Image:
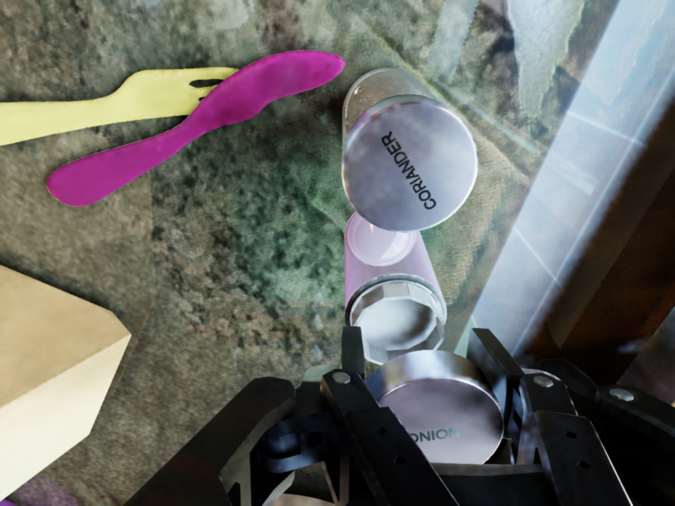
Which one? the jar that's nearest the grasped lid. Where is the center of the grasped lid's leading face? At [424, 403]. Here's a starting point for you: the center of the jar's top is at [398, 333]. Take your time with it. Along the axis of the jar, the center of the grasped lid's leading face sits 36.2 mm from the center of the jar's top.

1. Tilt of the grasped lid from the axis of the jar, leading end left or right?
Left
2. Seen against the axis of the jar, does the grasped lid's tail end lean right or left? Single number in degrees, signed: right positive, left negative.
2
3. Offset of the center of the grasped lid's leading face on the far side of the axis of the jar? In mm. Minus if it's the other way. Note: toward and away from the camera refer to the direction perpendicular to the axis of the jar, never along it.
0
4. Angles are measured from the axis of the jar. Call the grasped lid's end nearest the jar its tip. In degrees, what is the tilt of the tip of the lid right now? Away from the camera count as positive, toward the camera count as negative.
+5°
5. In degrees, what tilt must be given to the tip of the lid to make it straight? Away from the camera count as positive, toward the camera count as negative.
-5°
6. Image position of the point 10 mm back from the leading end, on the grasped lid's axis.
[430, 427]
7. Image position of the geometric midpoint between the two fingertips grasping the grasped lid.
[410, 350]
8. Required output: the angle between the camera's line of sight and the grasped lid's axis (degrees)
45
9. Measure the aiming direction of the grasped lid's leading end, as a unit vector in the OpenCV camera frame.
[0.00, -0.41, 0.91]
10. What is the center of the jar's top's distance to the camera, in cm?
17.6 cm
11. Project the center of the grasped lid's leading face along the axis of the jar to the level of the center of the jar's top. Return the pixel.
[409, 331]
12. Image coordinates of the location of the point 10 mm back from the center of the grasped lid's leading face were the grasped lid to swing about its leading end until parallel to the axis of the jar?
[429, 429]
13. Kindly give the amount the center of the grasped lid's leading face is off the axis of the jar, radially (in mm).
4
